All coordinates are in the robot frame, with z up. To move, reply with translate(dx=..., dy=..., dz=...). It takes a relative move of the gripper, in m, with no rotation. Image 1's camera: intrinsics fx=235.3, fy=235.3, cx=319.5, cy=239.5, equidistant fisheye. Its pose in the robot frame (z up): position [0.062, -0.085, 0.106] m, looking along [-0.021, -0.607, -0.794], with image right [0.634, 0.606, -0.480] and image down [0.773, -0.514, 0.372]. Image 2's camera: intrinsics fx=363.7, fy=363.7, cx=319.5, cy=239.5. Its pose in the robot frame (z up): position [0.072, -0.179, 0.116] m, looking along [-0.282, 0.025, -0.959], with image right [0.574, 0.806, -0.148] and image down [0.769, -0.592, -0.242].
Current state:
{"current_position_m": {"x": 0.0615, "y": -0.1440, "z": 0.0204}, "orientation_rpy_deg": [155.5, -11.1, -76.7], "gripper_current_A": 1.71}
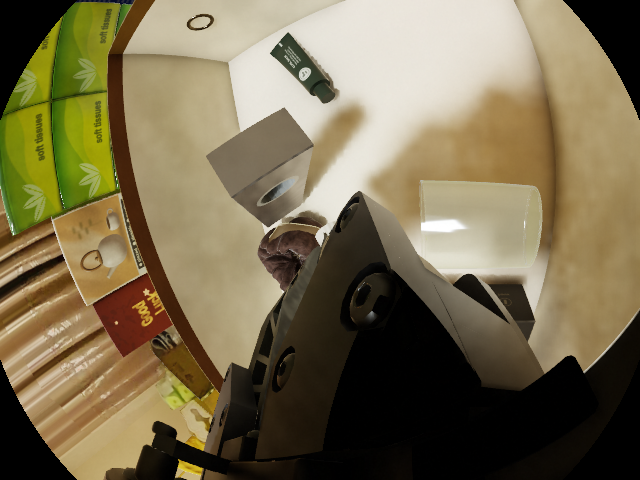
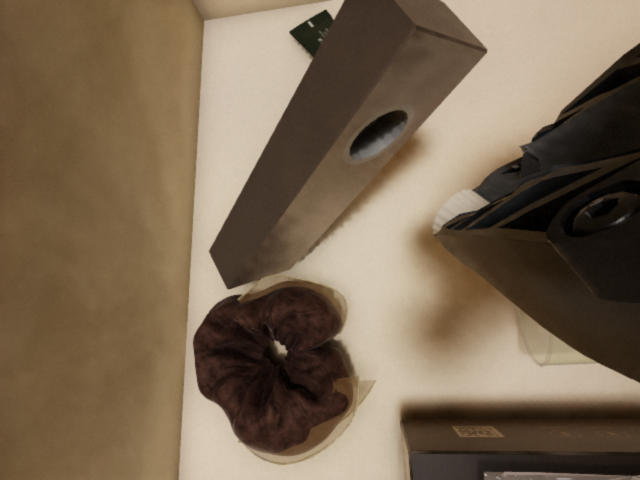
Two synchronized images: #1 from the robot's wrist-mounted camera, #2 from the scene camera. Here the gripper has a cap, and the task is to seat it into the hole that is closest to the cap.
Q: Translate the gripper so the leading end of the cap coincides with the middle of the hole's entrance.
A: translate(dx=-0.0284, dy=-0.0037, dz=0.0072)
